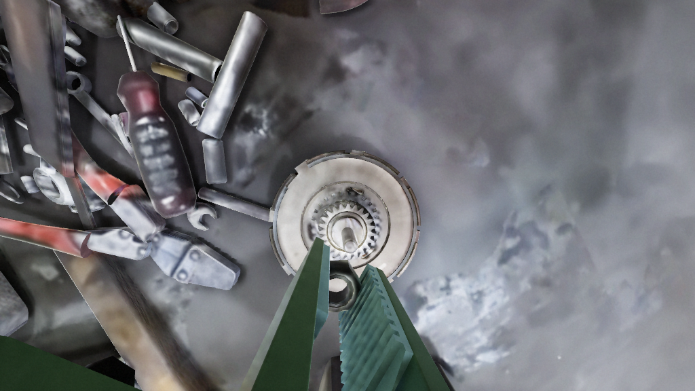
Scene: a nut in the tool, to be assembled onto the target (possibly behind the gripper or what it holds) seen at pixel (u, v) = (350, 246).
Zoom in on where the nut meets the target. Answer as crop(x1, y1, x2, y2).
crop(290, 220, 390, 320)
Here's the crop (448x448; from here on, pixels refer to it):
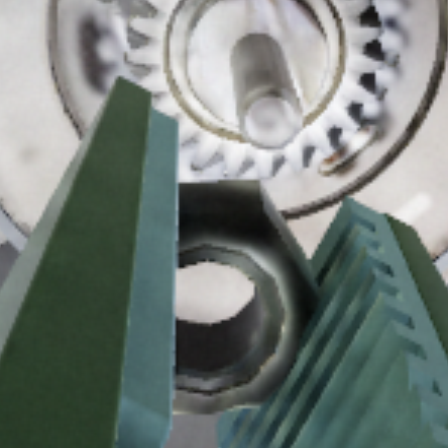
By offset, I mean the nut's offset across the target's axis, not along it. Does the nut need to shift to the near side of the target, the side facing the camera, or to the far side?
far
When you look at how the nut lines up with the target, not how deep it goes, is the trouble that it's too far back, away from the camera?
No
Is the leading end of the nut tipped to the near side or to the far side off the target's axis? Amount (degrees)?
Near side, 0.9 degrees
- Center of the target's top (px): (271,121)
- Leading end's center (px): (205,273)
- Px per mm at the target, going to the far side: 7.2
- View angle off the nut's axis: 24.9 degrees
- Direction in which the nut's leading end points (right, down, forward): [-0.07, -0.11, 0.99]
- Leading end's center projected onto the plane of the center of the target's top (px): (201,102)
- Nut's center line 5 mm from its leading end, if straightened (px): (205,299)
